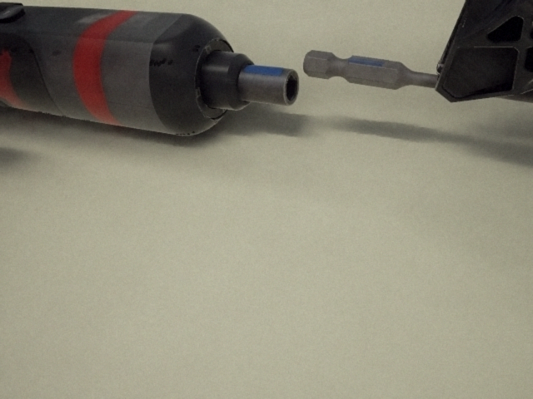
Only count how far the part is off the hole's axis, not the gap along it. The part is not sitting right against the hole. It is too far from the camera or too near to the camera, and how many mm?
Too near to the camera, by 2.4 mm.
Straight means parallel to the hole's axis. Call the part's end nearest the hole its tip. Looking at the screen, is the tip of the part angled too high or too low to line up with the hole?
Too high
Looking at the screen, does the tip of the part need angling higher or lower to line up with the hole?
Lower
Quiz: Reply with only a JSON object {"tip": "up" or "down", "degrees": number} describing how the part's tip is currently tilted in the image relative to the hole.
{"tip": "up", "degrees": 3}
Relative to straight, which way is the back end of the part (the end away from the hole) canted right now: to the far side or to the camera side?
Far side
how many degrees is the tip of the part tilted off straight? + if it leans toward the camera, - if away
+4°
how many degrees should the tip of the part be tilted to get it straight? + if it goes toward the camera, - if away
-4°
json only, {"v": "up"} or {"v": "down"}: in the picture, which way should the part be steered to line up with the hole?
{"v": "down"}
